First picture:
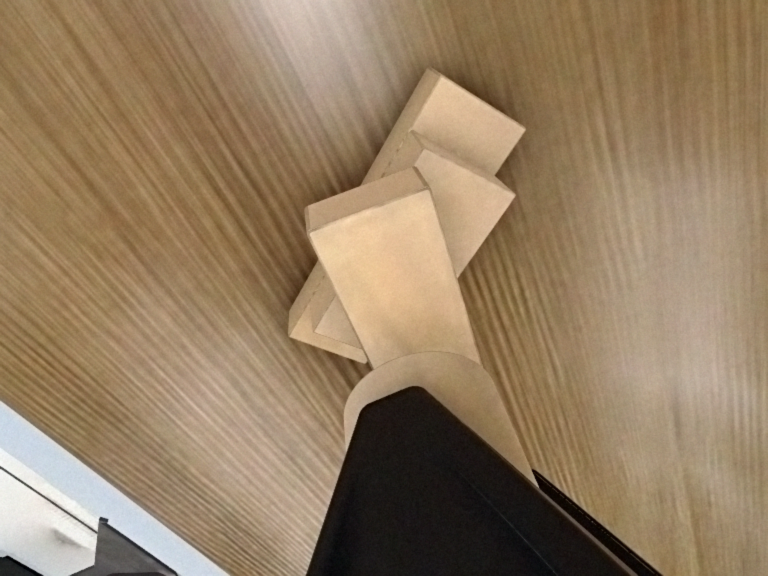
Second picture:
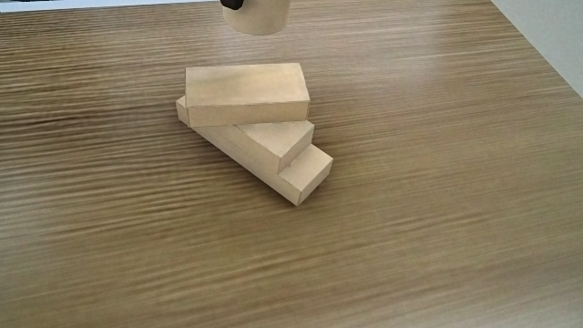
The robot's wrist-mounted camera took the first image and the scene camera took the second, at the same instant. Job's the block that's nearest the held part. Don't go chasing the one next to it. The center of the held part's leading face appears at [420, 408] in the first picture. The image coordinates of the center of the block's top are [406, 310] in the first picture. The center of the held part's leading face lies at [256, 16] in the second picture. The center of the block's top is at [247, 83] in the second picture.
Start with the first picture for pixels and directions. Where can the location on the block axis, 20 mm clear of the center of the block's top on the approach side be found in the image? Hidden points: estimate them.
[424, 362]
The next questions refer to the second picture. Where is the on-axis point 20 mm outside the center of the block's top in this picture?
[248, 50]
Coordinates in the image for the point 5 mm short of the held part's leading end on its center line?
[256, 6]
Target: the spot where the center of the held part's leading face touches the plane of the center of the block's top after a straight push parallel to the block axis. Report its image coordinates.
[253, 78]
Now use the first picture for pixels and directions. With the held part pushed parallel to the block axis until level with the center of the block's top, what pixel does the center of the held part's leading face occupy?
[389, 305]
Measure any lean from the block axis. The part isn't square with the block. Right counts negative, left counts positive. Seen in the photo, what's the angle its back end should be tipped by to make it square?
-2°
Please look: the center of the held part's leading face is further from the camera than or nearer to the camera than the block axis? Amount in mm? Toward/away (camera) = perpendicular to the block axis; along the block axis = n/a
Nearer, 3.4 mm
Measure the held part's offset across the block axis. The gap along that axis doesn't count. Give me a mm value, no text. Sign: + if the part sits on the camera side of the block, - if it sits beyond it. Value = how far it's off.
3.4
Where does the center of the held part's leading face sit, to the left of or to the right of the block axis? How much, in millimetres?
Left, 3.8 mm
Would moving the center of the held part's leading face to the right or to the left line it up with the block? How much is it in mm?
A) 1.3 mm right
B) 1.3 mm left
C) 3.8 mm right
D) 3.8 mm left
C
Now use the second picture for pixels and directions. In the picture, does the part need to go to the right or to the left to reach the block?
It needs to go to the left.
